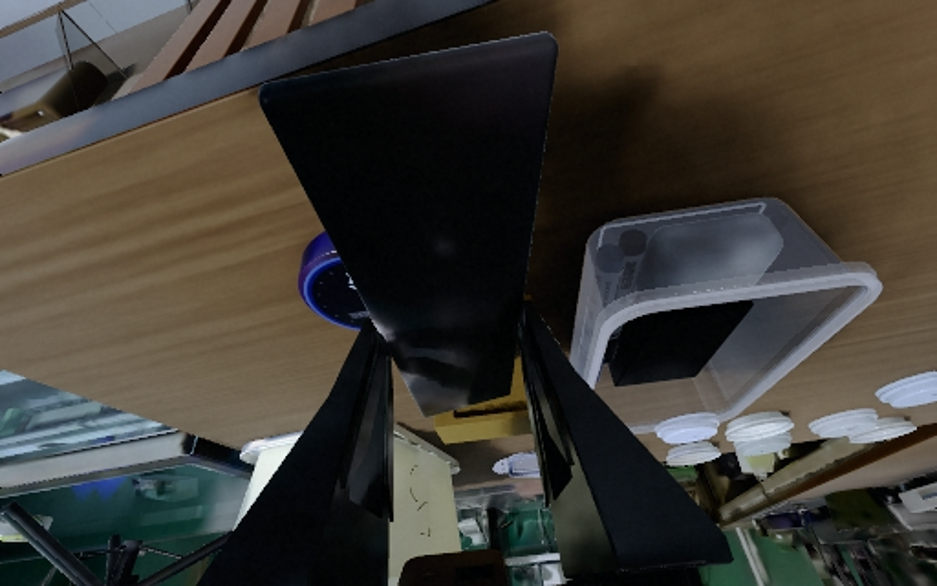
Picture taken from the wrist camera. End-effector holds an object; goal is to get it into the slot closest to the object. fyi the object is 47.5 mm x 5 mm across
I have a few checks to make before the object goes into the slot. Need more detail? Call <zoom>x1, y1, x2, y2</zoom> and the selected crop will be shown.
<zoom>280, 60, 730, 510</zoom>
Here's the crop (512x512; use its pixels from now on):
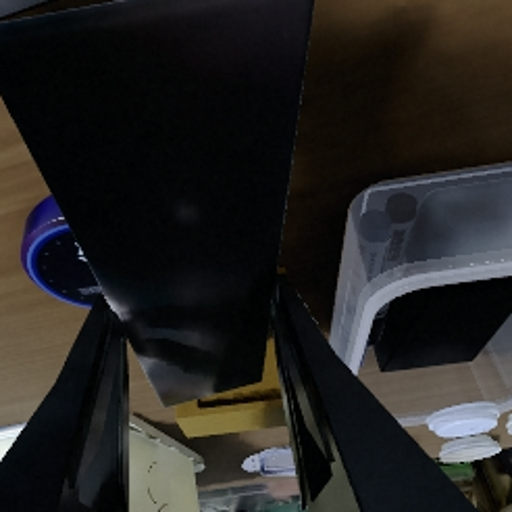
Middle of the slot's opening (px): (243, 397)
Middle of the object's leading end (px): (212, 390)
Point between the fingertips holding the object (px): (197, 300)
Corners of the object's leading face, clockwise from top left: (161, 398), (259, 372), (262, 382), (163, 409)
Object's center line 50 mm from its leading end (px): (205, 350)
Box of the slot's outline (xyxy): [196, 385, 292, 409]
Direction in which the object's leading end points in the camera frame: [0.04, 0.52, 0.85]
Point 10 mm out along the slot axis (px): (241, 390)
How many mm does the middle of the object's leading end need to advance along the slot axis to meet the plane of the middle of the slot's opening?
Hard to tell from this far: roughly 19 to 45 mm. A closer look would settle it.
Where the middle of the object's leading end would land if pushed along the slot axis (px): (219, 409)
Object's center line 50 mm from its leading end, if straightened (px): (193, 342)
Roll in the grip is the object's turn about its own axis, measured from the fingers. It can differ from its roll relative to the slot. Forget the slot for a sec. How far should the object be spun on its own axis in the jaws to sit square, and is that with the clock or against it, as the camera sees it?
10 degrees with the clock
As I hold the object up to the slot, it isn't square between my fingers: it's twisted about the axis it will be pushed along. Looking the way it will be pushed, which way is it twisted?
Counterclockwise
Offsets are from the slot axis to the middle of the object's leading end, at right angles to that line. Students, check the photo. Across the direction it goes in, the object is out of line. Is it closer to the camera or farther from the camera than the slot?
Closer
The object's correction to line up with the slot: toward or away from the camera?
Away
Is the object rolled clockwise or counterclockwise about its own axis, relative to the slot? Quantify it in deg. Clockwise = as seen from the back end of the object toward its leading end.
Counterclockwise, 10 degrees
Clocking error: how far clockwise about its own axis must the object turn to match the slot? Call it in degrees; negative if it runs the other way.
+10
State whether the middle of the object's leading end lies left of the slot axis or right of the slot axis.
Left
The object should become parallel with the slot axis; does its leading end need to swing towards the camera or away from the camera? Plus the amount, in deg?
Towards, 5 degrees
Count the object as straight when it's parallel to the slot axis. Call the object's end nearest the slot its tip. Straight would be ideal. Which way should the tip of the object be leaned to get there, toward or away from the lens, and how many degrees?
Toward the lens, 5°
